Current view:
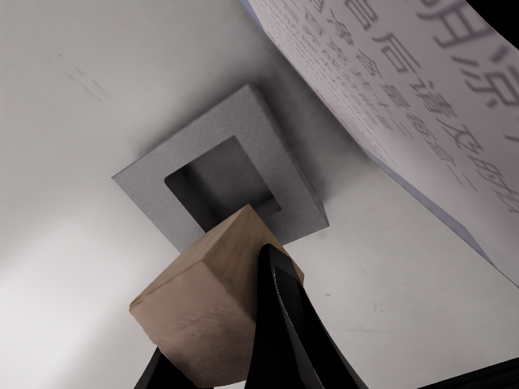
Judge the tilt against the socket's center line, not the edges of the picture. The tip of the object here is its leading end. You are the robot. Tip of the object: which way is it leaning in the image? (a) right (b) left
a
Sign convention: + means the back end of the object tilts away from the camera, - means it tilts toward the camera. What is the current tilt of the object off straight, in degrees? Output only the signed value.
-4
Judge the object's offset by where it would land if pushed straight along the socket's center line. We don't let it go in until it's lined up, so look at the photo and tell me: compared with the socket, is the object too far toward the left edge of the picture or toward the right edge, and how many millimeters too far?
Toward the right edge, 27.1 mm
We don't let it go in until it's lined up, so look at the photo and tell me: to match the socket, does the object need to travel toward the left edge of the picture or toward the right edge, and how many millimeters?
Toward the left edge, 27.1 mm
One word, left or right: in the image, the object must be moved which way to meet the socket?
left
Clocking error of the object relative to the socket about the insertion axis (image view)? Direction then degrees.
CCW 9 deg
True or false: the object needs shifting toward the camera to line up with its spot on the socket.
True
